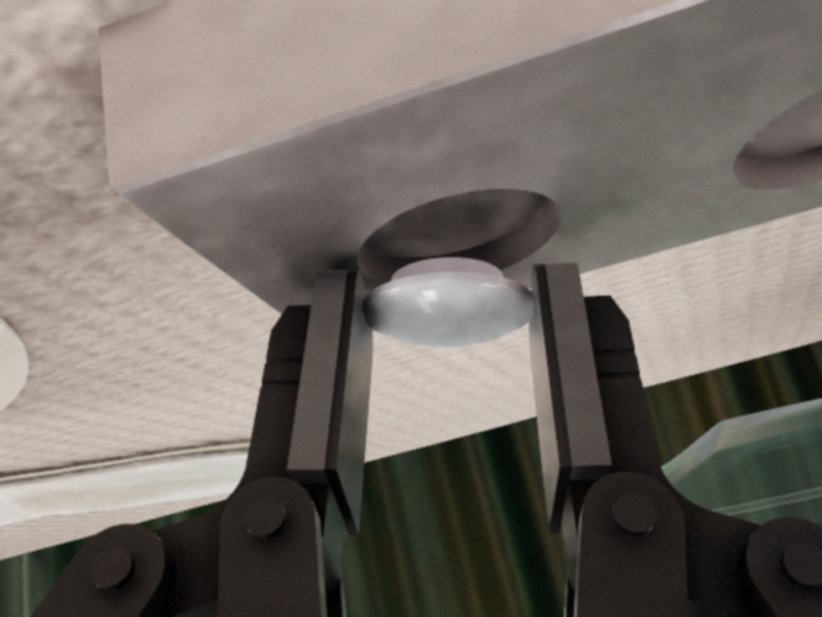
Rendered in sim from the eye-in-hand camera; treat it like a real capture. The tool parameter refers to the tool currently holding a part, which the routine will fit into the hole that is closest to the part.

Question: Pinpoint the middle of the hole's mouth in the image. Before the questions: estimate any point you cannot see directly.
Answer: (459, 243)
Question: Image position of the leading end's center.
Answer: (447, 280)
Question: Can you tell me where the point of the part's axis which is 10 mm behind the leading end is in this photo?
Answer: (448, 336)
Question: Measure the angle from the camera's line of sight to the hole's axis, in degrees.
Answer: 66
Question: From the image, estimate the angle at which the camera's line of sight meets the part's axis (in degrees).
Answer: 67
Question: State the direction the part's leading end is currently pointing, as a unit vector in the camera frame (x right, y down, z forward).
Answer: [-0.01, -0.93, 0.36]
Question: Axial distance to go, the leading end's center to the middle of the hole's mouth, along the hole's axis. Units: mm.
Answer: 4.7 mm
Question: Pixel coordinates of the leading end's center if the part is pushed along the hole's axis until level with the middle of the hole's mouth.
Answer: (441, 256)
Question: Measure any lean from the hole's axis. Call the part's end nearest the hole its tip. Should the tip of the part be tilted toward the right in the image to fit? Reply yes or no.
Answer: no
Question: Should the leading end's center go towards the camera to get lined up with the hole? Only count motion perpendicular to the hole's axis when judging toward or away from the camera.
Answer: yes
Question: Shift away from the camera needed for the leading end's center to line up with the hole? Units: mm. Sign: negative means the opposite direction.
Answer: -3.2
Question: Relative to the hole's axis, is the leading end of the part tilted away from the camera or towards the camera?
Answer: away
